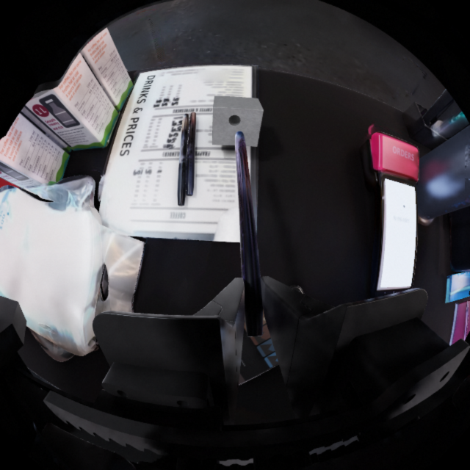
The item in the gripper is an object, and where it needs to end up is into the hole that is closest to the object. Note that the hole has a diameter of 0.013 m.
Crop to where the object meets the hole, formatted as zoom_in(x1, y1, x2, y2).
zoom_in(200, 80, 300, 180)
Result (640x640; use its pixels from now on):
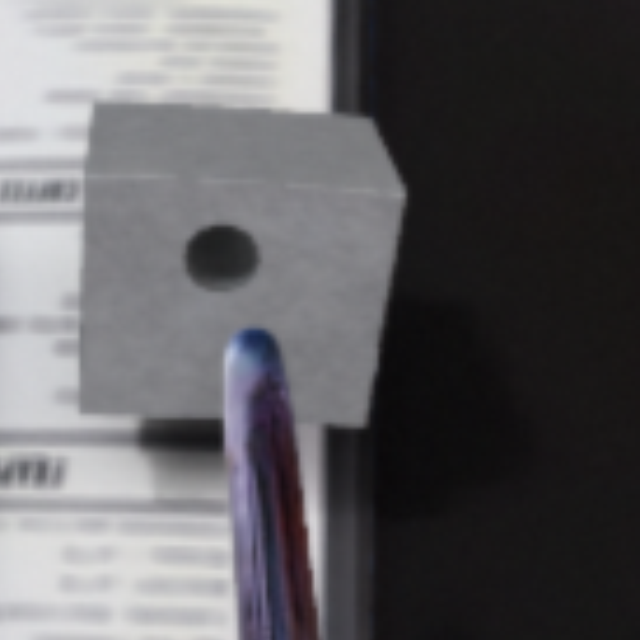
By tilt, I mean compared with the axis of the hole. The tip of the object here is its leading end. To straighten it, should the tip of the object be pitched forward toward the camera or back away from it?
The tip should be pitched back away from the camera.
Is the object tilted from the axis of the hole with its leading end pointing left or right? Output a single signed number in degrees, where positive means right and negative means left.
1.2
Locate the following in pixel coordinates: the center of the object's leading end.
(252, 347)
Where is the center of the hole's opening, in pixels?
(221, 258)
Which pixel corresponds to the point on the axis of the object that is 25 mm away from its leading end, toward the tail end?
(262, 447)
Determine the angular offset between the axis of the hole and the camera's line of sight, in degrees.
24.1
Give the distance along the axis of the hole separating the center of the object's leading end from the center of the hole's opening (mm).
35.1
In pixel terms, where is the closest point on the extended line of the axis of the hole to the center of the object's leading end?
(232, 353)
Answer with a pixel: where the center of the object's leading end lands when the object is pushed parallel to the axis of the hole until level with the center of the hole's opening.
(238, 253)
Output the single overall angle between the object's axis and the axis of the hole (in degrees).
4.9
